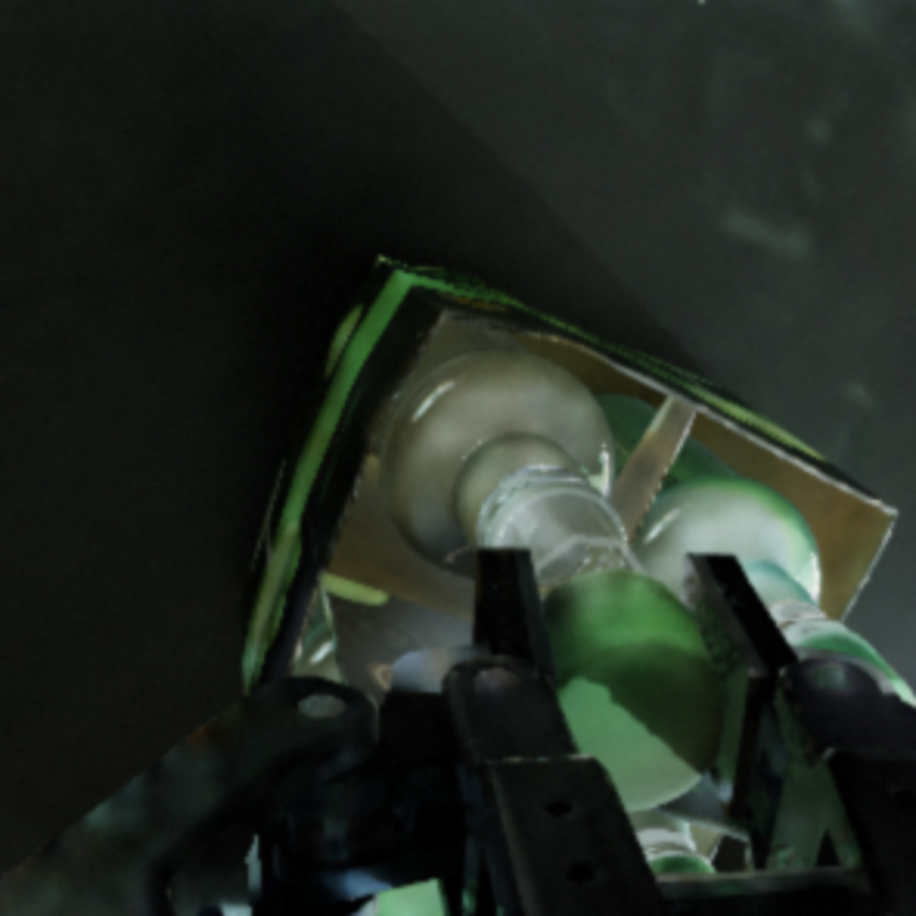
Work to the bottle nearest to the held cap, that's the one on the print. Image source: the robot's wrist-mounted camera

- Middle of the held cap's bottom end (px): (607, 650)
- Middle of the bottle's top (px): (586, 595)
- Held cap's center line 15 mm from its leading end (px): (623, 702)
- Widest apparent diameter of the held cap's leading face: 177 px
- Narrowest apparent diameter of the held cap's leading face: 156 px
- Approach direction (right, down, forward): [-0.08, -0.35, 0.93]
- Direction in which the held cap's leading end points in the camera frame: [0.05, -0.37, 0.93]
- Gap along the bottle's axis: 0.0181 m
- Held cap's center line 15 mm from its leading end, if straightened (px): (638, 699)
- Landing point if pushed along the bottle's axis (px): (574, 599)
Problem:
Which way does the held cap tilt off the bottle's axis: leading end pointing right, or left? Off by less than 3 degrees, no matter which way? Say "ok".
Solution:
Right
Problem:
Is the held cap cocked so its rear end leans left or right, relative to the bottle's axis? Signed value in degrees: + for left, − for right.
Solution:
7.7
